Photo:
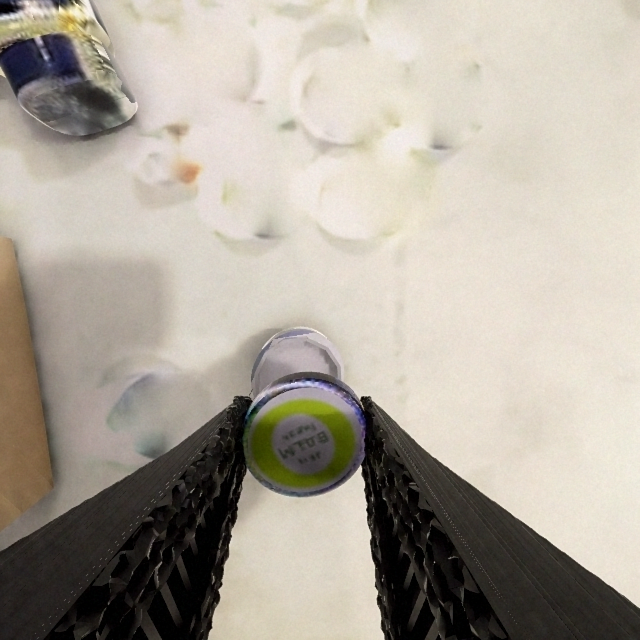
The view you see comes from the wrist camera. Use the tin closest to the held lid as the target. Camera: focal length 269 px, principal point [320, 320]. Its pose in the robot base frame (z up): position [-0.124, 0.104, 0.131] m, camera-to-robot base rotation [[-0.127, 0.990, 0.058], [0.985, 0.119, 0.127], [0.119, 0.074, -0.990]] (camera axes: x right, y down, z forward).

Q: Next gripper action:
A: Tilt the held lid's rear end 6° right and 5° closer to the camera, pivoting on its leading end. Move the held lid 11 mm closer to the camera. Then slide it straight on.
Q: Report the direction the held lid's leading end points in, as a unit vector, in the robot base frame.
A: [-0.11, 0.09, -0.99]
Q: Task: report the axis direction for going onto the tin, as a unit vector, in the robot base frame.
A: [0.00, 0.00, -1.00]
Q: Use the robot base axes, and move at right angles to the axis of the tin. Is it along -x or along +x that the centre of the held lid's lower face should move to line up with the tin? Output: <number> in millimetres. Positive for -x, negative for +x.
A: 11
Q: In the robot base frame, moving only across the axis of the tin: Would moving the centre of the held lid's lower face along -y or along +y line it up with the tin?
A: -y
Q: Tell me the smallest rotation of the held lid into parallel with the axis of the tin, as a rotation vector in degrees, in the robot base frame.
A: [-5, -6, 0]
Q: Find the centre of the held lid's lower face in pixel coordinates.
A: [305, 429]
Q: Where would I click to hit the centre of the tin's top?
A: [298, 381]
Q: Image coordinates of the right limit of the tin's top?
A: [342, 374]
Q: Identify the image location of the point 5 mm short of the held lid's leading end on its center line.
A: [304, 438]
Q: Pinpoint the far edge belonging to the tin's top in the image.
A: [304, 423]
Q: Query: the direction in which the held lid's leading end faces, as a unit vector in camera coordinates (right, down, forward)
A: [-0.02, -0.17, 0.99]
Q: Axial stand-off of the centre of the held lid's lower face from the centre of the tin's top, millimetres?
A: 19 mm
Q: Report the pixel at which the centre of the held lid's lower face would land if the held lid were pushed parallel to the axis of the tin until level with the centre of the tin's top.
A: [302, 407]
